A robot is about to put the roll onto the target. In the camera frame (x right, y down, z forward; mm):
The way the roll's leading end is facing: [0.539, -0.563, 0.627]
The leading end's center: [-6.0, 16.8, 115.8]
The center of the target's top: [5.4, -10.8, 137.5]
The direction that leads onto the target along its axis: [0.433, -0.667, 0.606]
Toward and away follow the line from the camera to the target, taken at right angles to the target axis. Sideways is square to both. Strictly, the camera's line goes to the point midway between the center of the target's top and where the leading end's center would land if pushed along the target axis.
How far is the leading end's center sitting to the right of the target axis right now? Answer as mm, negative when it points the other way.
+5.4
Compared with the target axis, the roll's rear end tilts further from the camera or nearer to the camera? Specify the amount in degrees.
2 degrees nearer
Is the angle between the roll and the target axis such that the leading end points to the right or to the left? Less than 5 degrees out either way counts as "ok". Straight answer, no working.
Right
